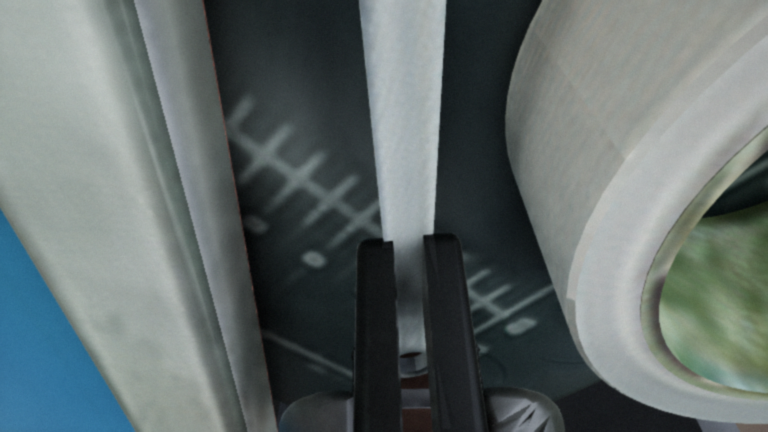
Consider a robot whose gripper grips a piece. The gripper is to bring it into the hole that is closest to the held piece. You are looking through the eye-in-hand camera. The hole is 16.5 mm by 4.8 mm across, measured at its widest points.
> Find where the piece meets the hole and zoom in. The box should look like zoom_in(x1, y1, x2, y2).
zoom_in(330, 202, 560, 432)
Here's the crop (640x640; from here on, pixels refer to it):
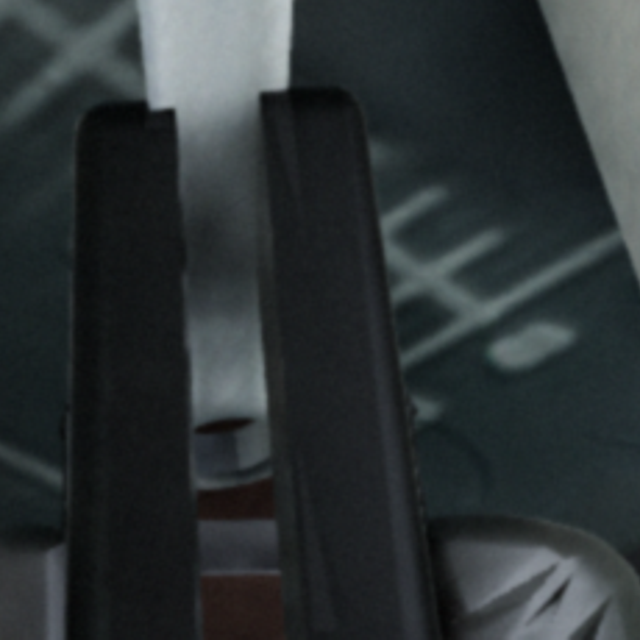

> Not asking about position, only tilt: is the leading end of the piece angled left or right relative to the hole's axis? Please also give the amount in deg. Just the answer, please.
0°

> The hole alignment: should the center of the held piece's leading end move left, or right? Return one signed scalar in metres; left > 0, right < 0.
0.000

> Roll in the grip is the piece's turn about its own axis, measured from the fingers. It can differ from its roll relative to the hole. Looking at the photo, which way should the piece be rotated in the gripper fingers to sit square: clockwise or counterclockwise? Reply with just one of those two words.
clockwise

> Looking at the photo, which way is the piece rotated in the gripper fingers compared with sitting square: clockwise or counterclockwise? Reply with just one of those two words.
counterclockwise

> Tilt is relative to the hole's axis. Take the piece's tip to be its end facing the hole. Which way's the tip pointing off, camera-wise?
Away from the camera.

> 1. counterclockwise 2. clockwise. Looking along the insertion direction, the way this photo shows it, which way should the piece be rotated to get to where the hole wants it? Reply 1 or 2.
2

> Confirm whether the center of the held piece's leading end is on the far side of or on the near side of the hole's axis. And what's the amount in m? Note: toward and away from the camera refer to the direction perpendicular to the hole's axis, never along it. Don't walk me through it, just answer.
0.007 m to the far side

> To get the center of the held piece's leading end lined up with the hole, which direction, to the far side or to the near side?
near side

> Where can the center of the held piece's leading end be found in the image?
(222, 467)

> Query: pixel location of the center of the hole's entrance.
(220, 547)

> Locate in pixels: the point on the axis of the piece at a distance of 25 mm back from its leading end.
(219, 328)

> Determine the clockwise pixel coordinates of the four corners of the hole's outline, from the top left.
(132, 524), (306, 521), (311, 570), (131, 573)

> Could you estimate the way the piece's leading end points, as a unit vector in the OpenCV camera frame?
[0.05, 0.70, 0.71]

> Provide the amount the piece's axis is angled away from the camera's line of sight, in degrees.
26

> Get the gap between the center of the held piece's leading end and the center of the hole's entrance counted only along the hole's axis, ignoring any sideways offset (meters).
0.002

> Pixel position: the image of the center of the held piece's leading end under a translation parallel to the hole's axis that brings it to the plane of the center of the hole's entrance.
(222, 481)

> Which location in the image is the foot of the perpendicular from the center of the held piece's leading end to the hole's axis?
(220, 533)

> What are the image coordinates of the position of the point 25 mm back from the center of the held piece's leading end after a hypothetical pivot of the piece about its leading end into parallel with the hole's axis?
(221, 303)
